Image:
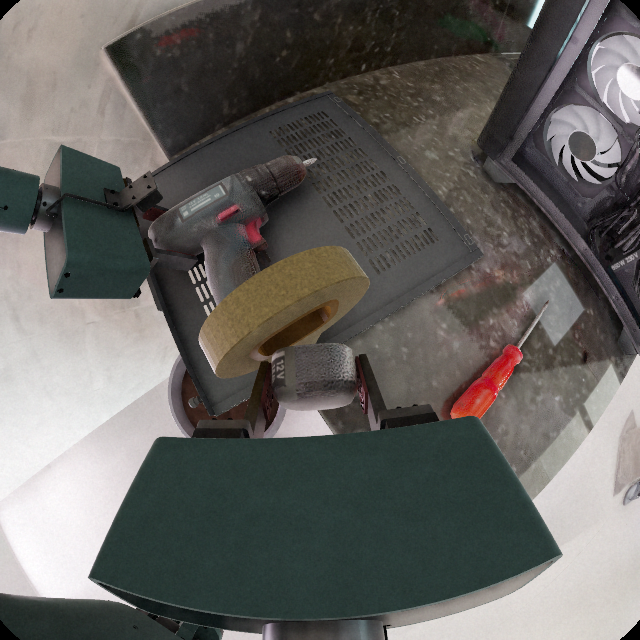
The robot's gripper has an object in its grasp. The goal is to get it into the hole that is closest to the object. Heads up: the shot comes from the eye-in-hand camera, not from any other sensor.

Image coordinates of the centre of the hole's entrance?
[296, 332]
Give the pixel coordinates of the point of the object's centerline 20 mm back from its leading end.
[315, 387]
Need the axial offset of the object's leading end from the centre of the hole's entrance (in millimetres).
21.4 mm
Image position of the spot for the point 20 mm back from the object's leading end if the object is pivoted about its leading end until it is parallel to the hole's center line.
[329, 384]
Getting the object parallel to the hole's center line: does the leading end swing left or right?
left
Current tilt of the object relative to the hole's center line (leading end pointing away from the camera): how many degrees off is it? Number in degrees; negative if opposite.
19.4
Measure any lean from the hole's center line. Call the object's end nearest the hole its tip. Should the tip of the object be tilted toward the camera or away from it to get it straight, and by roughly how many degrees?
Toward the camera, 19.4°
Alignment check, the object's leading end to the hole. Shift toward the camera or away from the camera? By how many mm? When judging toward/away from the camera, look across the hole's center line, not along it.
Unclear from this view: probably between 6.0 mm toward and 8.0 mm away. I'd look again from closer, or from another side.
